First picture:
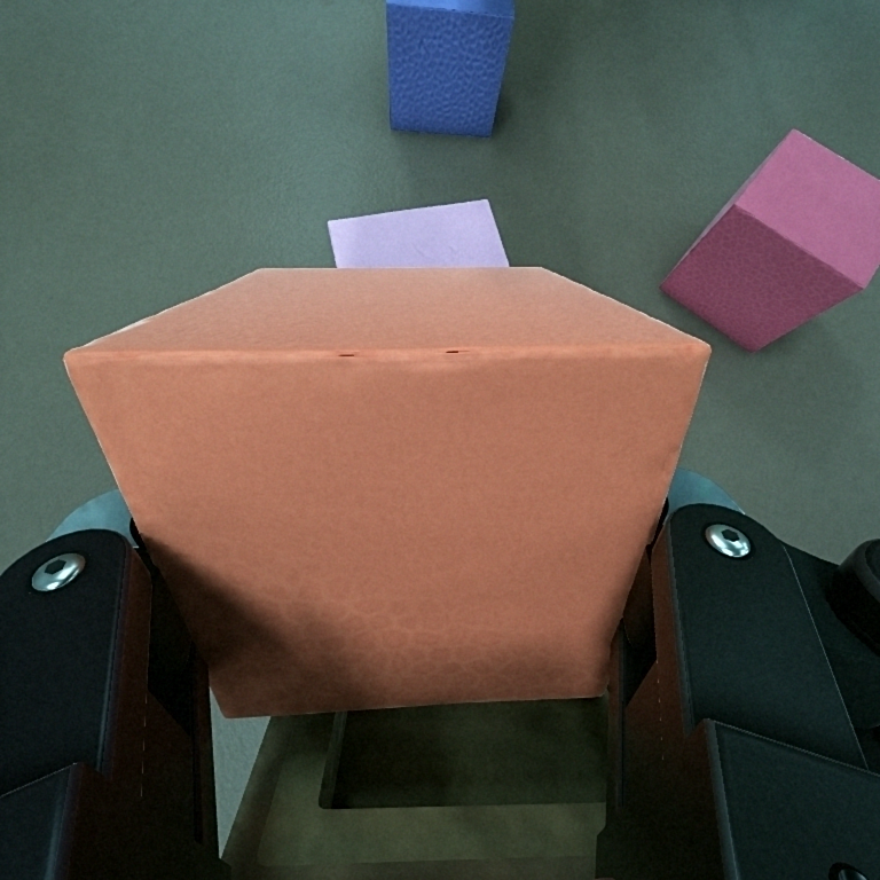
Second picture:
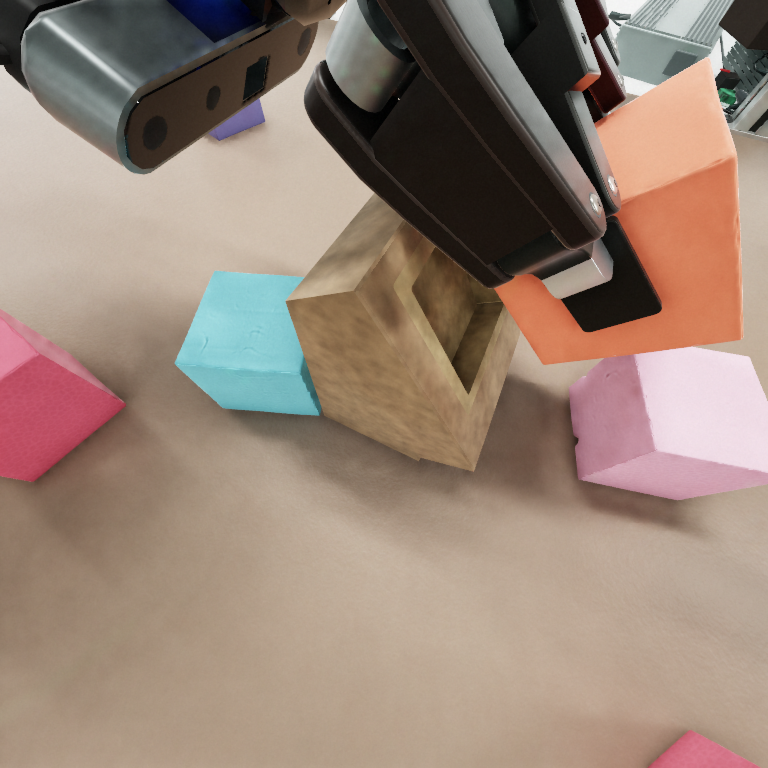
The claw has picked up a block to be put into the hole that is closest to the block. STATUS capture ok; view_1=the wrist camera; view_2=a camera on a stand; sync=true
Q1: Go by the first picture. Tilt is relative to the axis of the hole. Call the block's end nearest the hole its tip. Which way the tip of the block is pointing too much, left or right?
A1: It points too much to the right.
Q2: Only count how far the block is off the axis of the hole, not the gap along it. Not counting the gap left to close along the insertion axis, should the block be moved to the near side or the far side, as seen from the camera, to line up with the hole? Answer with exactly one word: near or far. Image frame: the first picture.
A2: near
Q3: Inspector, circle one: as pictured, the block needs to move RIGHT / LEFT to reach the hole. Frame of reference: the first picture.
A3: Right
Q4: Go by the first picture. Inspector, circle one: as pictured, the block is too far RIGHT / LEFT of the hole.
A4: Left
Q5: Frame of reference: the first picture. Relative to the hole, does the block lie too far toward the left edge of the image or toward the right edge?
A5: It lies too far toward the left edge.
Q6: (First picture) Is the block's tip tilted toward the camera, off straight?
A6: No.
